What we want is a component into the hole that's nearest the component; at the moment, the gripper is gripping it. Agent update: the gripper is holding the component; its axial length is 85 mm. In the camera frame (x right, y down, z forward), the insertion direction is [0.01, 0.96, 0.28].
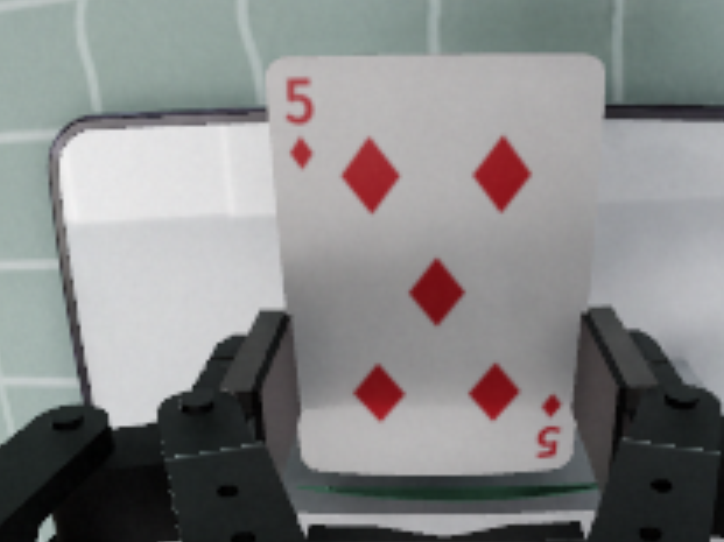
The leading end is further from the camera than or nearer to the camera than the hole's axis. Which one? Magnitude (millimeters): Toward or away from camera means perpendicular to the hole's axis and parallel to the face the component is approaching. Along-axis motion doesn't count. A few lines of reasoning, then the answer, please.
Leading end at (437, 472), hole at (468, 494)
Gap along the axis ≈ 4.1 mm
Pushed straight in, it lands at (437, 488)
Its miss has a component of 5.0 px further from the camera
Scale that way ≈ 2.68 px/mm
Offset = 5.0 / 2.68 = 1.9 mm
=> Further, 1.9 mm
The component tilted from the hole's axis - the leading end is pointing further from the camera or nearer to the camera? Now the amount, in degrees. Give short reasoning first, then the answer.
Leading end at (437, 472)
50 mm back along its center line: (437, 253)
If it were straight, that would be at (436, 239)
The difference has a component of 11.2 px nearer to the camera
At about 1.63 px/mm, that's 11.2 / 1.63 = 6.9 mm
Its tail end leans asin(6.9 / 50) = 8° that way, so its leading end points further from the camera
=> Further, 8°
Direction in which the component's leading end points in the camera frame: [0.01, 0.91, 0.40]
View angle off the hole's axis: 56°
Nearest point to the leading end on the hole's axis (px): (468, 477)
